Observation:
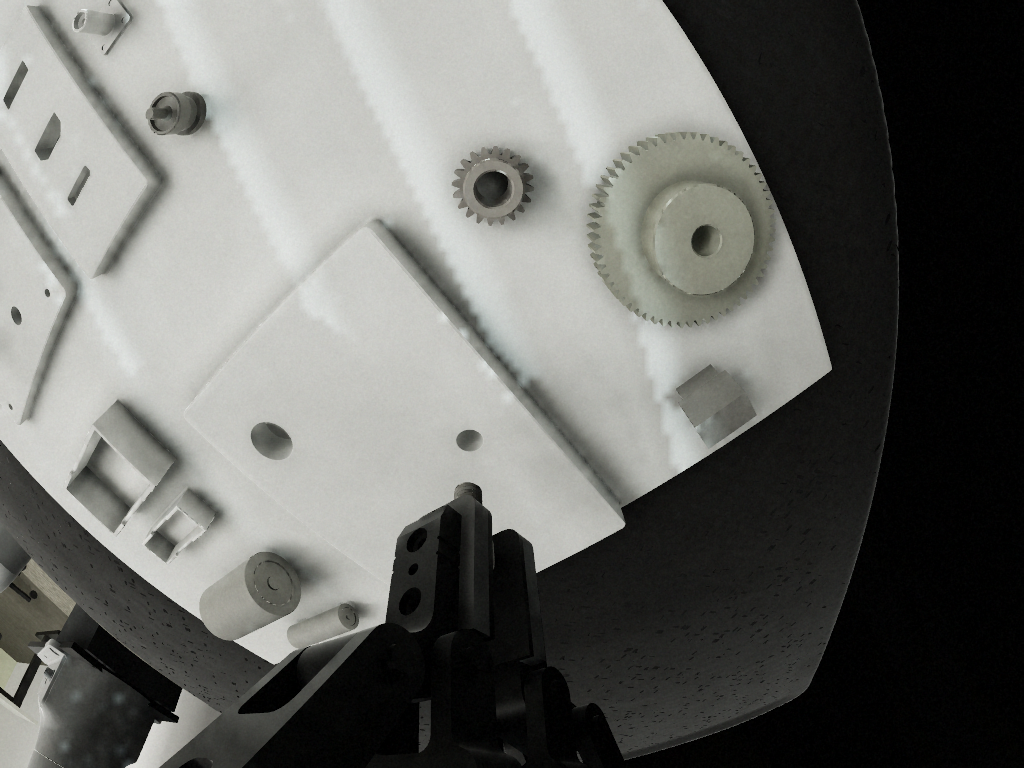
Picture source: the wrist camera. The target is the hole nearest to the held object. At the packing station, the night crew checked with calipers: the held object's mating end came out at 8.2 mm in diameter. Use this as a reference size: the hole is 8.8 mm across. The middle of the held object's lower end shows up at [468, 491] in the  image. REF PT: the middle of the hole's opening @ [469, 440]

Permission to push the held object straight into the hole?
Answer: Yes. It's lined up and straight, so slide it straight in.
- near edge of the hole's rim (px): [470, 430]
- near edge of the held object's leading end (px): [468, 480]
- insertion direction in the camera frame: [-0.06, -0.48, 0.87]
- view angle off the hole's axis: 36°
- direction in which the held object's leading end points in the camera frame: [-0.08, -0.51, 0.86]
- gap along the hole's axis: 25.5 mm
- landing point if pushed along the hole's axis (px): [469, 441]
